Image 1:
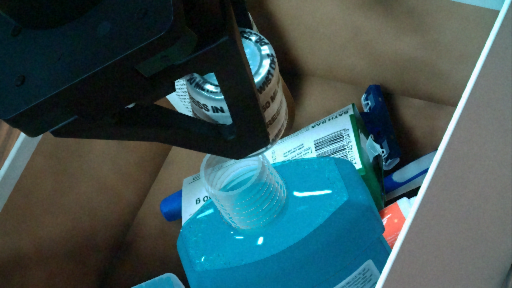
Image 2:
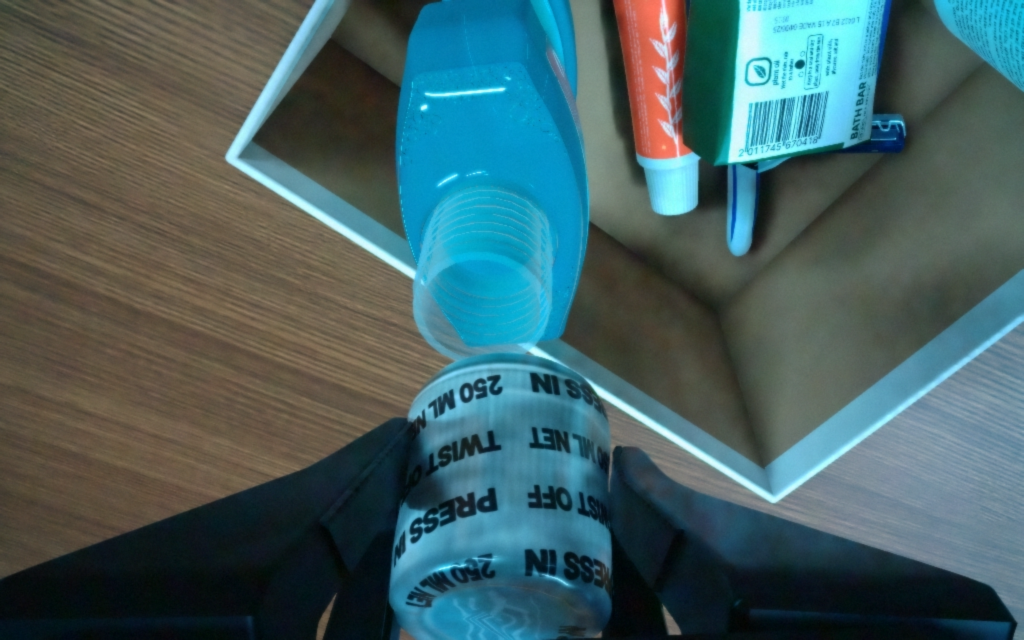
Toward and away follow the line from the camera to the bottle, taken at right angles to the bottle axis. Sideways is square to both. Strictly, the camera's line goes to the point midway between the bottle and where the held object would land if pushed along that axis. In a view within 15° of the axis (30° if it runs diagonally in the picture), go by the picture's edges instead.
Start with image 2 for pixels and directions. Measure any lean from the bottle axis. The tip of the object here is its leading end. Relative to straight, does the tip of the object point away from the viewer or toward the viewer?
toward
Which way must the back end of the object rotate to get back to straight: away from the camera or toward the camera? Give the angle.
Toward the camera, 13°
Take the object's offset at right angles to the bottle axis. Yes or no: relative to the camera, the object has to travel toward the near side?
Yes
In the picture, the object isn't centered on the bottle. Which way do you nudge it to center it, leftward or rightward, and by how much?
Leftward, 6 mm
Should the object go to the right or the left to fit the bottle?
It should go to the left.
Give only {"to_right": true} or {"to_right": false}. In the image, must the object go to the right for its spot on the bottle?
{"to_right": false}
